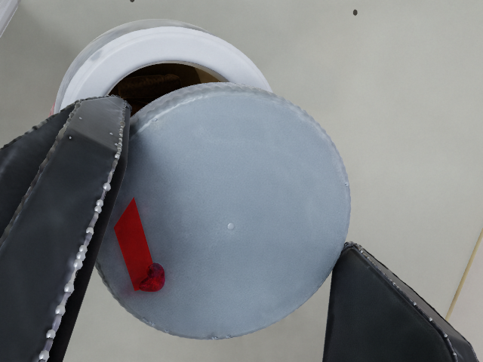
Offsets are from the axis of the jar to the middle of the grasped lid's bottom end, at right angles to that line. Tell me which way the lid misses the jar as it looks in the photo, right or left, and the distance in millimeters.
Right, 7.6 millimeters
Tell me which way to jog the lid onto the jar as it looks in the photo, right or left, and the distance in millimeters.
Left, 7.6 millimeters
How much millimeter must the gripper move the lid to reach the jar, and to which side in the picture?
7.6 mm to the left
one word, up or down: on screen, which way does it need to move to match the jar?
up
